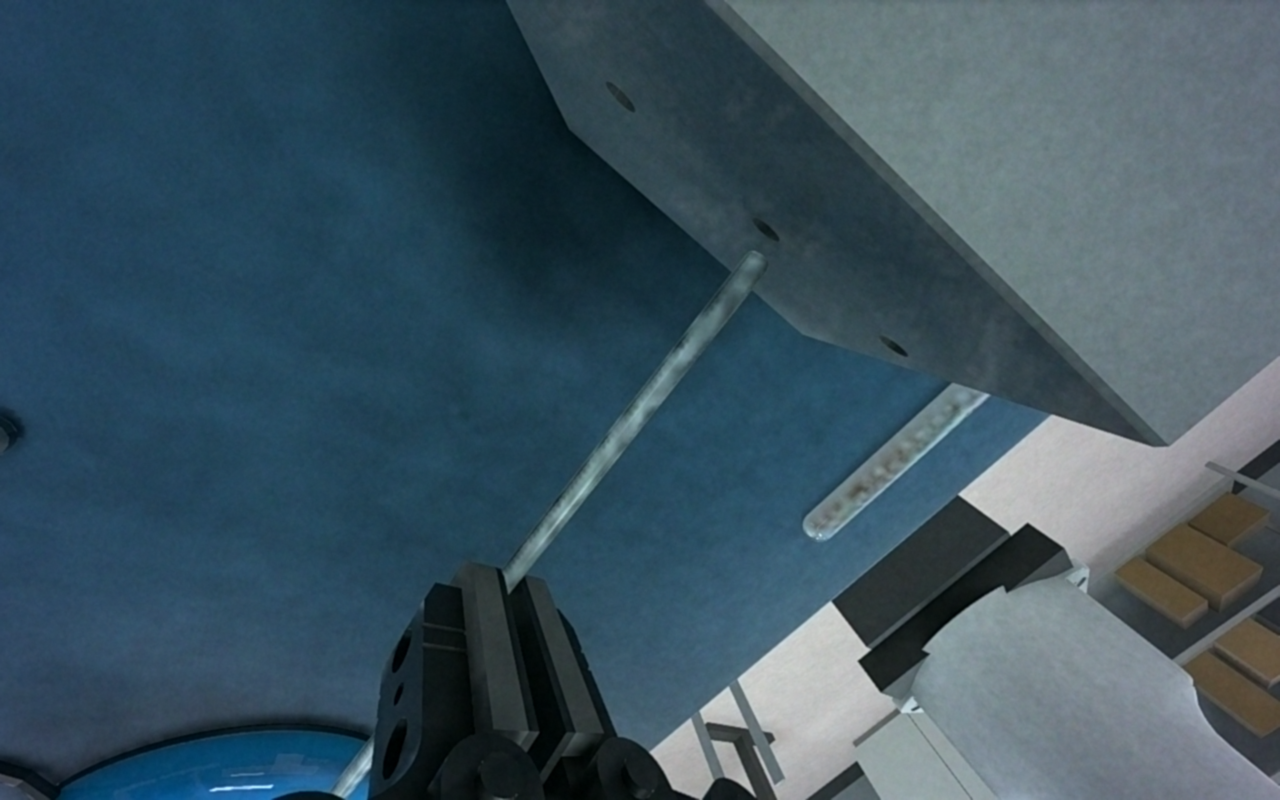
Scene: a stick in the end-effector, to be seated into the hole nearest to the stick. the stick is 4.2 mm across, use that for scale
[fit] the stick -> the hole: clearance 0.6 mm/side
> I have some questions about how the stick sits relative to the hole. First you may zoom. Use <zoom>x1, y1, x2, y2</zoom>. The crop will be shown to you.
<zoom>560, 180, 800, 420</zoom>
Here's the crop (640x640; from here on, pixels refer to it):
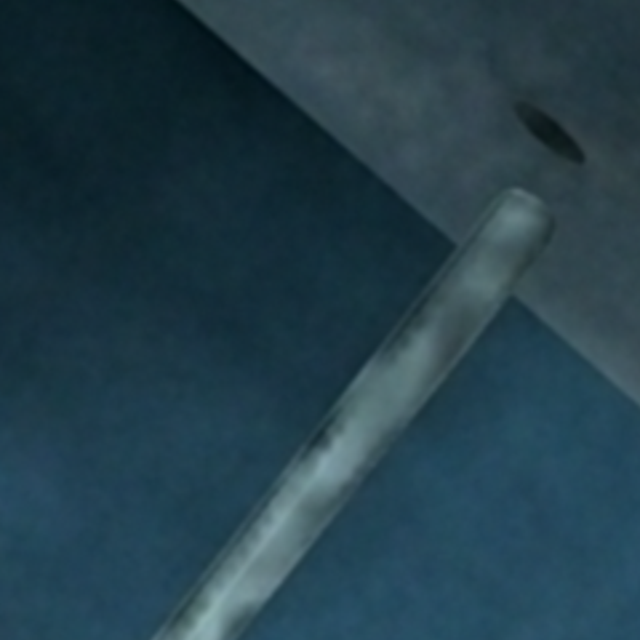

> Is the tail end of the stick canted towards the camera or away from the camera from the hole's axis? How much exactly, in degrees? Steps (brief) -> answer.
If it were straight, the stick would be seen about 79° from end-on
It's seen about 79° from end-on
Its tail end leans 79 - 79 = 0°
Answer: 0°

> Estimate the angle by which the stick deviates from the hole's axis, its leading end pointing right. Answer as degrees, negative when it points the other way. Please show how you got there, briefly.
Leading end at [537, 202]
20 mm back along its center line: [332, 463]
If it were straight, that would be at [323, 456]
The difference has a component of 10.9 px right
At about 15.52 px/mm, that's 10.9 / 15.52 = 0.7 mm
Its tail end leans asin(0.7 / 20) = 2° that way, so its leading end points left
Answer: -2

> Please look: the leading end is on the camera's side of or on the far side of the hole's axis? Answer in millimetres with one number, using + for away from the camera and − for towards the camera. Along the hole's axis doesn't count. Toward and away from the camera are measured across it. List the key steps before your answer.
Leading end at [537, 202], hole at [548, 132]
Gap along the axis ≈ 2.8 mm
Pushed straight in, it lands at [569, 165]
Its miss has a component of 11.6 px away from the camera
Scale that way ≈ 4.39 px/mm
Offset = 11.6 / 4.39 = 2.6 mm
Answer: 2.6

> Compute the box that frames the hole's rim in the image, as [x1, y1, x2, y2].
[511, 100, 585, 164]

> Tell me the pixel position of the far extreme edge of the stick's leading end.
[532, 207]

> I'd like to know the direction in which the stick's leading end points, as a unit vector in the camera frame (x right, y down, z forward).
[0.60, -0.77, -0.21]

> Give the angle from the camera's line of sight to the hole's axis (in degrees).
76

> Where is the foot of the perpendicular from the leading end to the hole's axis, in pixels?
[515, 171]
